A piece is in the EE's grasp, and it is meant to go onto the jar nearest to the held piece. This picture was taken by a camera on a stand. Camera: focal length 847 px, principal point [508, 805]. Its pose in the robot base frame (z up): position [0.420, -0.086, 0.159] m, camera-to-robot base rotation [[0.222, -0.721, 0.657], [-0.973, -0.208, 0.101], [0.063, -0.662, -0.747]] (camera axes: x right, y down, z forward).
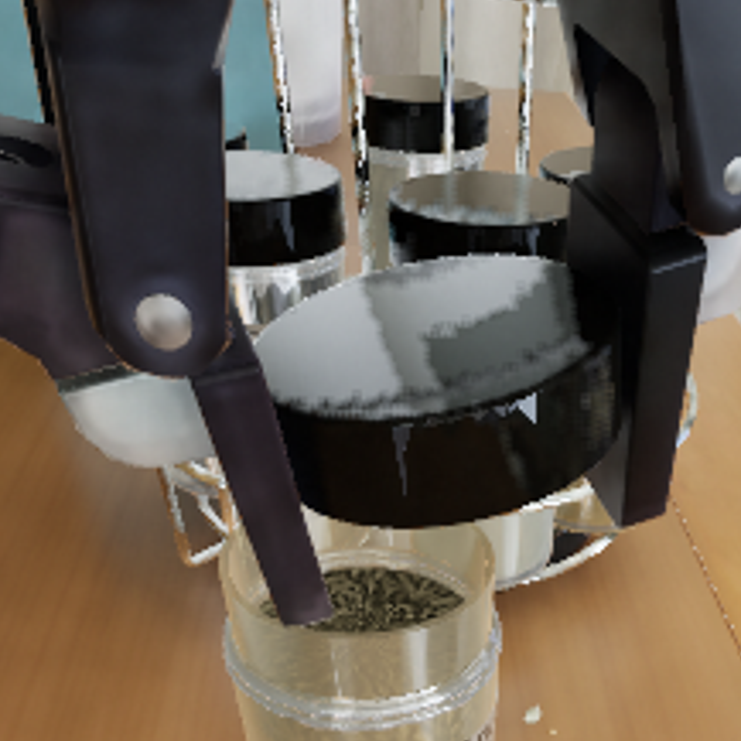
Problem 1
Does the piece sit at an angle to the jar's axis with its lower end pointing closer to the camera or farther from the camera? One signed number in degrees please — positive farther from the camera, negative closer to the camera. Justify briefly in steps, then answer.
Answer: If it were straight, the piece would be seen about 65° from end-on
It's seen about 64° from end-on
Its rear end leans 65 - 64 = 1° closer to the camera, so its lower end points farther from the camera
Answer: 1
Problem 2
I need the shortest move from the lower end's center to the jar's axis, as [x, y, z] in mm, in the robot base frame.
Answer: [-2.5, 12.4, 0.0]
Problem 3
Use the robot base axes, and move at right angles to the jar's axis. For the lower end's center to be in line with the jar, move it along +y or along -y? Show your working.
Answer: Move right ≈ -12.5 mm, along [0.32, -0.95, 0.00]
Move farther from the camera ≈ 1.6 mm, along [0.95, 0.32, 0.00]
y: -12.5 × -0.95 + 1.6 × 0.32 = 12.4 mm
Answer: +y
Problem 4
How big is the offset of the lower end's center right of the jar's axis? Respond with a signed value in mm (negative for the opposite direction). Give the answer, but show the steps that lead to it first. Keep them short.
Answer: Lower end at [447, 429], jar at [359, 555]
Gap along the axis ≈ 19.3 mm
Pushed straight on, it lands at [446, 561]
Its miss has a component of 86.7 px right
Scale that way ≈ 6.92 px/mm
Offset = 86.7 / 6.92 = 12.5 mm
Answer: 12.5
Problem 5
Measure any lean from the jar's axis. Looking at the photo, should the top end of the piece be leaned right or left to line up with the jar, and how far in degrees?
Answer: Right, 11°
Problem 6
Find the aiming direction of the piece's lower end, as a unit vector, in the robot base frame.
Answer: [0.08, -0.17, -0.98]
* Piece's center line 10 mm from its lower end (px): [433, 349]
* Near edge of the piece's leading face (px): [459, 526]
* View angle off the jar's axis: 58°
